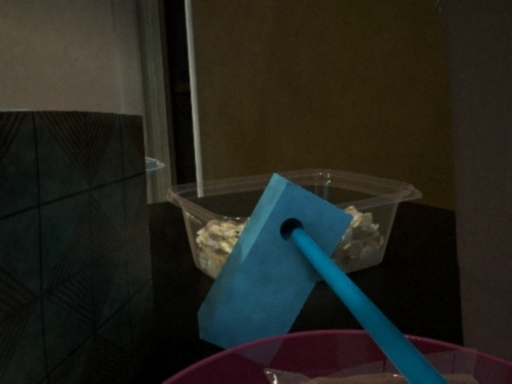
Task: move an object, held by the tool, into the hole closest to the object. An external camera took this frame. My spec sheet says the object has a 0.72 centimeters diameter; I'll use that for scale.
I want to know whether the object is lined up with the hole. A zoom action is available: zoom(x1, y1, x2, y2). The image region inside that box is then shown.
zoom(260, 190, 360, 290)
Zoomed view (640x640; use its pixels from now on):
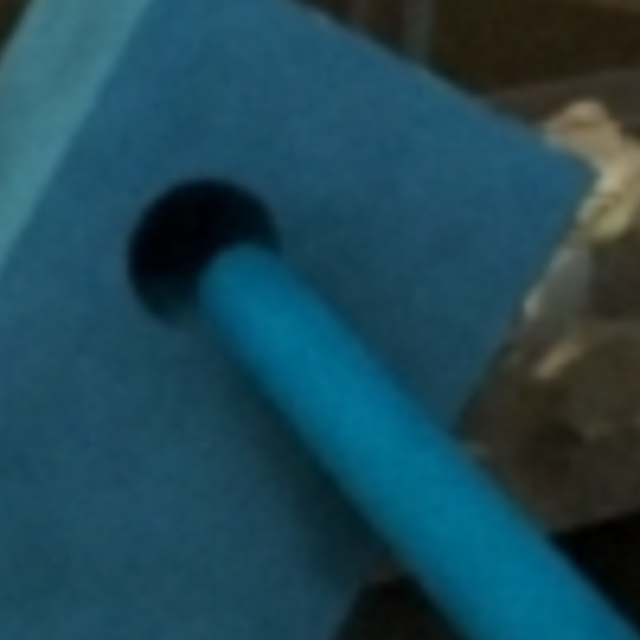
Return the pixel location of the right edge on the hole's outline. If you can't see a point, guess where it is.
[280, 252]
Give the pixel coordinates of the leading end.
[239, 285]
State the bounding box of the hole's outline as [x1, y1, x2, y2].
[127, 179, 280, 331]
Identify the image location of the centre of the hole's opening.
[204, 256]
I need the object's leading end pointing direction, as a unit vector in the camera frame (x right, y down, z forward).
[-0.18, -0.22, 0.96]
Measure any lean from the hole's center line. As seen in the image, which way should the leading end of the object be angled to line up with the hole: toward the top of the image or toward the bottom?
bottom
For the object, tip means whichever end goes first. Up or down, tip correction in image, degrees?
Down 3°
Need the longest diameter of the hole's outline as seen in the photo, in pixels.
158 px
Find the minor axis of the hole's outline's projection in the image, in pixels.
147 px
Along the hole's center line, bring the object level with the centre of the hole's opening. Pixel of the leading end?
[233, 279]
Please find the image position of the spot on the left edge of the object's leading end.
[194, 287]
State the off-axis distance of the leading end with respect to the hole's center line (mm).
3.1 mm
